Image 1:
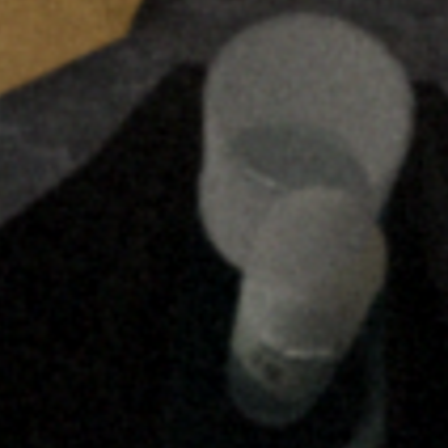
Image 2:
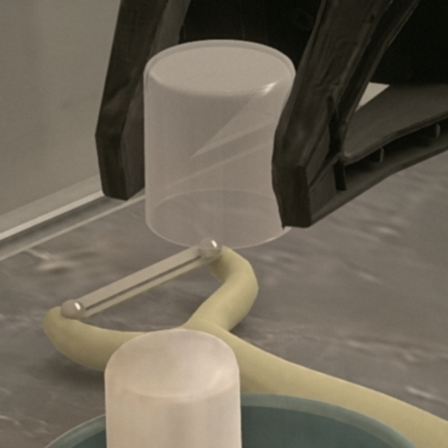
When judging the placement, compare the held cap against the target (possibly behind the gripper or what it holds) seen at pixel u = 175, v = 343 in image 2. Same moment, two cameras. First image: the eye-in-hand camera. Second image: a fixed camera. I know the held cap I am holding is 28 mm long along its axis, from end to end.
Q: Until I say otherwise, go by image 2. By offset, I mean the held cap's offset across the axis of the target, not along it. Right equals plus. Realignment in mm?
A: -8 mm
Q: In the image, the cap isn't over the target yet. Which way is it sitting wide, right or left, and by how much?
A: Right, 8 mm
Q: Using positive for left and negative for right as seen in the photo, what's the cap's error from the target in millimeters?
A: -8 mm
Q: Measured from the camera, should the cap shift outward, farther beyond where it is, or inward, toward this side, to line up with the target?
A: Outward
